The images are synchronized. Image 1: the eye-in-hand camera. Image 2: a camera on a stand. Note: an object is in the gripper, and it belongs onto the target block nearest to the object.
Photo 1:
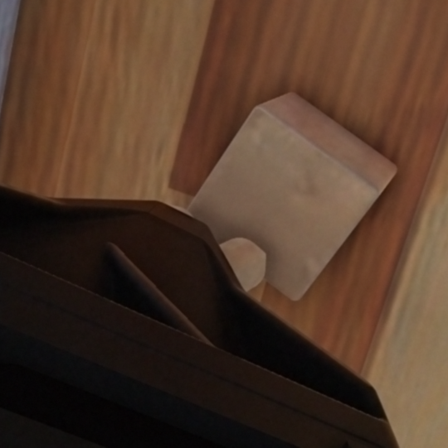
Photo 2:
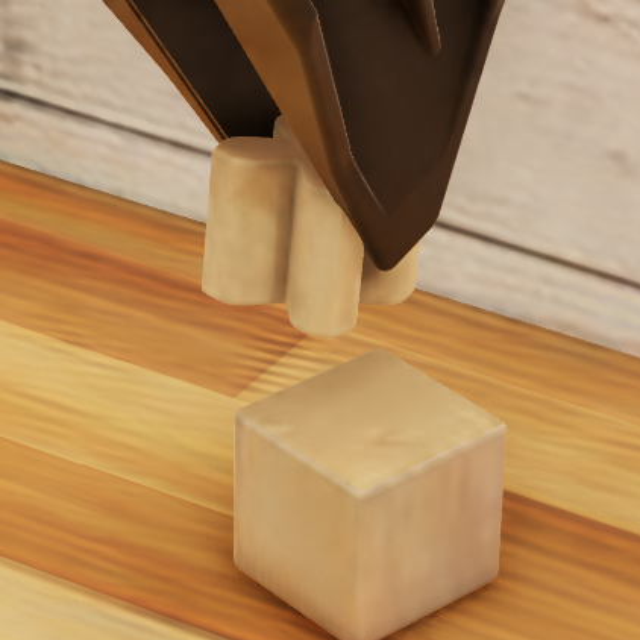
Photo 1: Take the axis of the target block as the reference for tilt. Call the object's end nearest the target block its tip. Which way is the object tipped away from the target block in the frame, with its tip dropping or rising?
dropping
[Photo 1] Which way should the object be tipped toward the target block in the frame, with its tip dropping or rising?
rising
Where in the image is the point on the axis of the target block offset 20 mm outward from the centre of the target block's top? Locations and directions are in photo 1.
x=248, y=228
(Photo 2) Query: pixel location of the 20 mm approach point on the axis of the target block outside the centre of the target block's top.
x=374, y=301
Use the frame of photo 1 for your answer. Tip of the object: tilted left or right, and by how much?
Right by 6°
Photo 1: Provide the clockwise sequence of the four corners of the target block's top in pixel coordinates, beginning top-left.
x=255, y=102, x=381, y=193, x=295, y=305, x=179, y=217
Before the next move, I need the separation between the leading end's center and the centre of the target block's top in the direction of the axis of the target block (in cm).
1.18 cm
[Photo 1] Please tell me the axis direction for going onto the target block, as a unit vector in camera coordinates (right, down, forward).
[0.35, -0.21, 0.91]
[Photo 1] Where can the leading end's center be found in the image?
x=198, y=280
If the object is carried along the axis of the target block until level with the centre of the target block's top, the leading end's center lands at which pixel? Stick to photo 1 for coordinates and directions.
x=216, y=264
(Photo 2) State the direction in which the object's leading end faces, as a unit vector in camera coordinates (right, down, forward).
[-0.13, 0.88, 0.46]
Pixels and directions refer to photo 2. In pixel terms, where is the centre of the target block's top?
x=371, y=414
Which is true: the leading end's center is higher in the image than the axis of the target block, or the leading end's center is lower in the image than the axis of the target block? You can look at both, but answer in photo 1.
Lower
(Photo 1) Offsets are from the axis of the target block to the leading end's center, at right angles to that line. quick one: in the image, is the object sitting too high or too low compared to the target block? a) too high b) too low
b
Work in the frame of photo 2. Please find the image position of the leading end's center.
x=308, y=293
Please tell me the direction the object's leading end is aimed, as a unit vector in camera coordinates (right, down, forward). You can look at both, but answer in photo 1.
[0.45, -0.16, 0.88]
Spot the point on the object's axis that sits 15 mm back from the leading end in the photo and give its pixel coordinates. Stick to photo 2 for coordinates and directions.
x=316, y=205
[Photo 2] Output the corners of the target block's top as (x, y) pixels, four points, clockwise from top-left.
x=230, y=407, x=380, y=341, x=511, y=421, x=361, y=492
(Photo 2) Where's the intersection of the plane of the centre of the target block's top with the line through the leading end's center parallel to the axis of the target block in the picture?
x=307, y=358
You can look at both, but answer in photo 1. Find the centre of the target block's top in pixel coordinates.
x=275, y=206
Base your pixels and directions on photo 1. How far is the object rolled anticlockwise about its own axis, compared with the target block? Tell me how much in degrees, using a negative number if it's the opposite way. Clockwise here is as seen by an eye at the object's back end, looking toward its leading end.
16
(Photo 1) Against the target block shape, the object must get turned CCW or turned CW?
CW
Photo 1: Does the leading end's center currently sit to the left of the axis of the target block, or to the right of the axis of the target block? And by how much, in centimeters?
Left, 1.25 cm
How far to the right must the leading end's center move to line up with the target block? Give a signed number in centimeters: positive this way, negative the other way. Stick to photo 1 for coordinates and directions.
1.25
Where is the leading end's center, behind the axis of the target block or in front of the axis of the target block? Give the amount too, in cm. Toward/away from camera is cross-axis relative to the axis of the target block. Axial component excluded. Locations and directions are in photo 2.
Behind, 1.57 cm
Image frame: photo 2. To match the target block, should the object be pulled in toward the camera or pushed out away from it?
Pulled in
